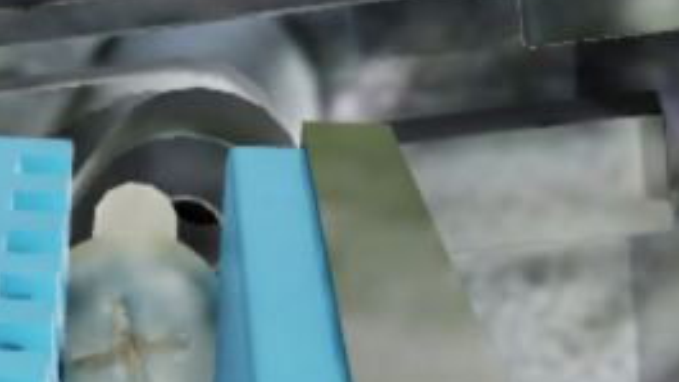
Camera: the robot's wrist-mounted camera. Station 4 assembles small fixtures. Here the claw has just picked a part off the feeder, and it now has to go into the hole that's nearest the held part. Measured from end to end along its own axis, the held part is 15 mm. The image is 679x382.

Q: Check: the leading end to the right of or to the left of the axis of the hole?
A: Left
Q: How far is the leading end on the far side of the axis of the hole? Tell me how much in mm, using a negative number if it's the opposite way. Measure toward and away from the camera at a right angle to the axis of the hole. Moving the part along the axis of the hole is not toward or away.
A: -3.6
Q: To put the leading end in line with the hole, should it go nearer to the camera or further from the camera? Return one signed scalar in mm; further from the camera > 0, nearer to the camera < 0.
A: 3.6
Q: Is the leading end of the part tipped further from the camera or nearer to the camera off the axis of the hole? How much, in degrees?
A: Further, 3°
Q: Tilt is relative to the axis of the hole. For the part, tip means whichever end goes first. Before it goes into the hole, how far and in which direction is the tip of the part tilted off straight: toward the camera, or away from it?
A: 3° away from the camera
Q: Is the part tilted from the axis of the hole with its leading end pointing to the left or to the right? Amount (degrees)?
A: Left, 7°
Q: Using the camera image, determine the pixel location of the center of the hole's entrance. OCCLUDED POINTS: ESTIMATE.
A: (185, 238)
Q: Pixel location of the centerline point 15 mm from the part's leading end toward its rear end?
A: (130, 349)
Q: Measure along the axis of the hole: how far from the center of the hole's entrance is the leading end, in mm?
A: 8.3 mm
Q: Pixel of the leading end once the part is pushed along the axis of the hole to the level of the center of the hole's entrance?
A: (159, 159)
